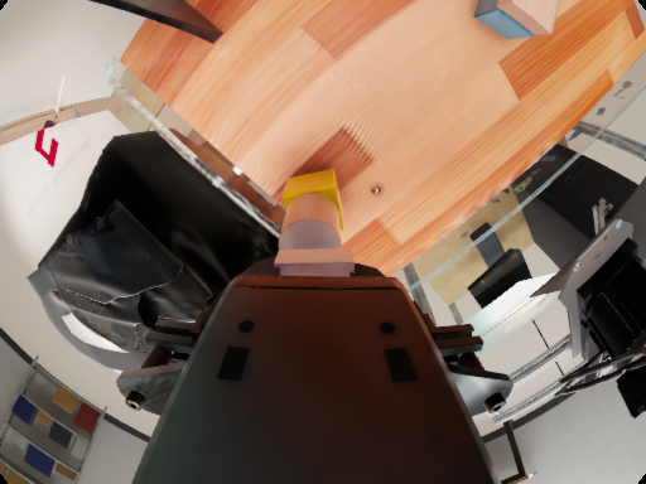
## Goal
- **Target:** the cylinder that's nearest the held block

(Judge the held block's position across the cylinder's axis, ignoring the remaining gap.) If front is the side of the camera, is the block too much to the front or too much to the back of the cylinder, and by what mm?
Too much to the back, 7.6 mm.

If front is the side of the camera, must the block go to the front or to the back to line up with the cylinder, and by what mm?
To the front, 7.6 mm.

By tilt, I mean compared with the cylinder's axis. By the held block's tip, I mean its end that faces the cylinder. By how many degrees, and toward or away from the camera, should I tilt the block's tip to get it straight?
13 degrees, toward the camera.

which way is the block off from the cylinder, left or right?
right

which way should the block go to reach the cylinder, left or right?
left
